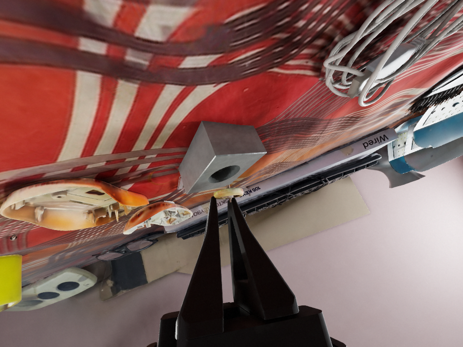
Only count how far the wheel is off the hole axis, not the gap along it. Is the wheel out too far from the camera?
Yes

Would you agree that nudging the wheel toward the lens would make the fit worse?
No

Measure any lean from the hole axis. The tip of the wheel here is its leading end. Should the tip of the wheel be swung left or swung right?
It should be swung left.

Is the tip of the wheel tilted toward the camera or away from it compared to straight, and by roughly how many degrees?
Toward the camera, 4°
